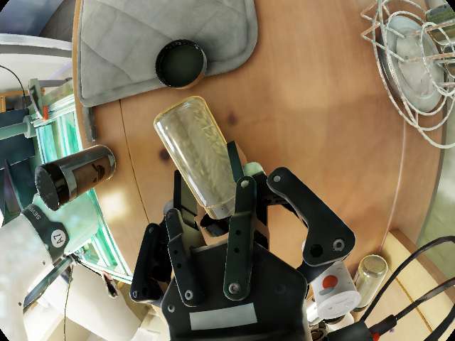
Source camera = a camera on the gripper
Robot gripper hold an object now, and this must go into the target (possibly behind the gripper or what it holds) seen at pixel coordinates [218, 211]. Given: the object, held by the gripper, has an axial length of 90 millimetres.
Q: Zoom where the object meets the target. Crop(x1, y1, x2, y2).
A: crop(130, 70, 320, 260)
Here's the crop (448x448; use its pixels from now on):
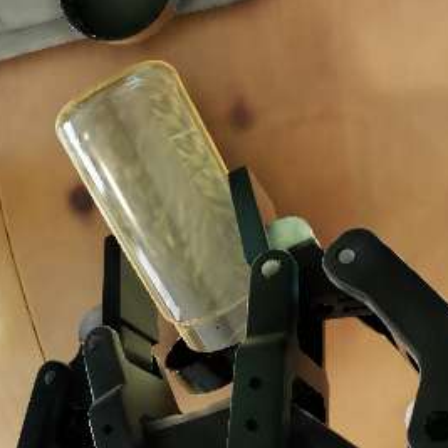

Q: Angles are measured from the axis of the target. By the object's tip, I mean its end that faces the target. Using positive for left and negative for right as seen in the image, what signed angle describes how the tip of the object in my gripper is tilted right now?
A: 6°

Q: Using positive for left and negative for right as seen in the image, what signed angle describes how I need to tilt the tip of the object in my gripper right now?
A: -6°

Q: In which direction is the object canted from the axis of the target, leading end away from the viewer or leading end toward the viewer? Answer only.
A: Away

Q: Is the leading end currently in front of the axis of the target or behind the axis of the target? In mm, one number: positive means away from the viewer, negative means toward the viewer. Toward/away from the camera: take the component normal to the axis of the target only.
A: -17

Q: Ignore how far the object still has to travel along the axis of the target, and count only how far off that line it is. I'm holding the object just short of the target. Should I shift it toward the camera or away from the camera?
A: I should shift it away from the camera.

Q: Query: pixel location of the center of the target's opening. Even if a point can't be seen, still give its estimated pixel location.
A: (207, 332)

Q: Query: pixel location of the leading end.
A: (234, 315)

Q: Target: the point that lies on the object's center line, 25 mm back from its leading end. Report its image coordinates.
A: (201, 257)

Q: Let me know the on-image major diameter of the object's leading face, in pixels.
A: 111

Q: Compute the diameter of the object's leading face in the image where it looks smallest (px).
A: 46

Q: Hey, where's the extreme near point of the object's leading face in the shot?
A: (252, 335)

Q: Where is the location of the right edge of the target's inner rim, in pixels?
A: (249, 300)

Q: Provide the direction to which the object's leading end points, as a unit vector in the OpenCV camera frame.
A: [0.45, 0.85, 0.27]

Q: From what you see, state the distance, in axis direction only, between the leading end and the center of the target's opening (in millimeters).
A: 5

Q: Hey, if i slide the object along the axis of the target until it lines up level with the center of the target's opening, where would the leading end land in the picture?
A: (242, 325)

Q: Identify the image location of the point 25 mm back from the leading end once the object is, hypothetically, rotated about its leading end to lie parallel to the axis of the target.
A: (193, 260)
